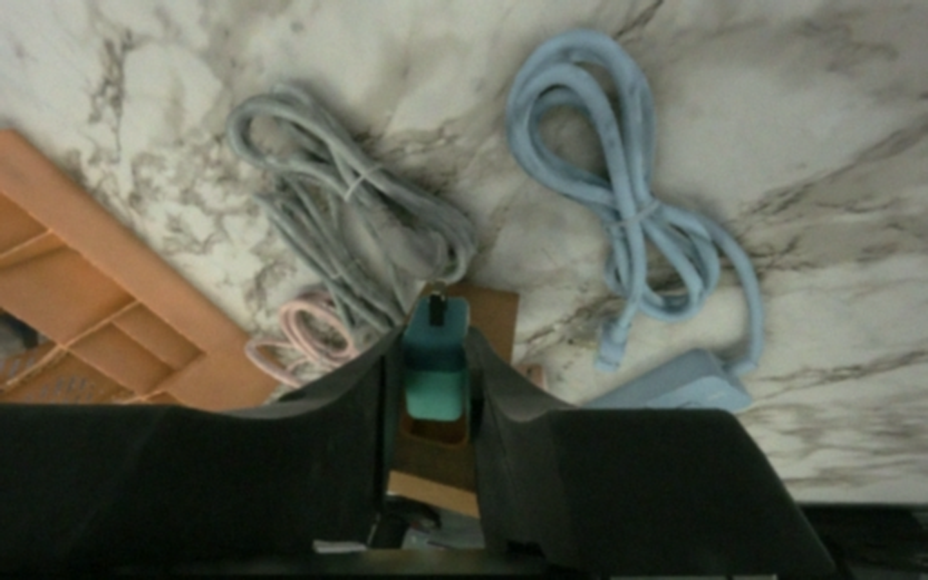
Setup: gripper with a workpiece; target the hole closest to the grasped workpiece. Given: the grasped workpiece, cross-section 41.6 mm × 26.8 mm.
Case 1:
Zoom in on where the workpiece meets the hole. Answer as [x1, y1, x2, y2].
[360, 290, 620, 550]
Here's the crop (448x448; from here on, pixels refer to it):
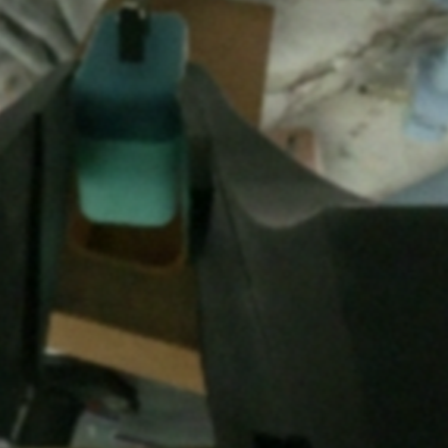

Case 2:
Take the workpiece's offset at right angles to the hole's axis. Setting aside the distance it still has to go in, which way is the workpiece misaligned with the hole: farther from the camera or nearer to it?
Farther

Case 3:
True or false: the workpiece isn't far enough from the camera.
False

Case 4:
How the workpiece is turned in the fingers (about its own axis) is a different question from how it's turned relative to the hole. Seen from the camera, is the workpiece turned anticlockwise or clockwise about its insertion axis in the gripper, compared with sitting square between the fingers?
Clockwise

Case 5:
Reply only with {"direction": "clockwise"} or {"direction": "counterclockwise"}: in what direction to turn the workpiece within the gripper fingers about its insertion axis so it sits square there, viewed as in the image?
{"direction": "counterclockwise"}

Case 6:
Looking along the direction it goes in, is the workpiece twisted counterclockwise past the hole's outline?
Yes.

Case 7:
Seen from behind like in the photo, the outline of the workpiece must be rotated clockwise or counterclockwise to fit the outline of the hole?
clockwise

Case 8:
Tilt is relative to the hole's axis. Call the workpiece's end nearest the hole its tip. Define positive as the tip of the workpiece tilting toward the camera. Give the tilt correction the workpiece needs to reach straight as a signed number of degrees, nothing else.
-9

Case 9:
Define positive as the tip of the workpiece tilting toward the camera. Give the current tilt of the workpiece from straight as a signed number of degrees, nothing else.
9

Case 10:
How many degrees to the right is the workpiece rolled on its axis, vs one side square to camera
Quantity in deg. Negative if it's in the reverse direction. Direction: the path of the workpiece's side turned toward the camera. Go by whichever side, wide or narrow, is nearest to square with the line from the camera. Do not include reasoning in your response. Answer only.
-8
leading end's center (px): (136, 171)
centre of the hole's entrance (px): (143, 184)
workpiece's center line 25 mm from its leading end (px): (135, 107)
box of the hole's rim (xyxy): [64, 115, 207, 272]
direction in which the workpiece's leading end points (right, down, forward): [-0.03, 0.88, 0.48]
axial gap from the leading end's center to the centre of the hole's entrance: 4.4 mm
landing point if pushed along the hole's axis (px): (136, 179)
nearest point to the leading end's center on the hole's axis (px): (143, 175)
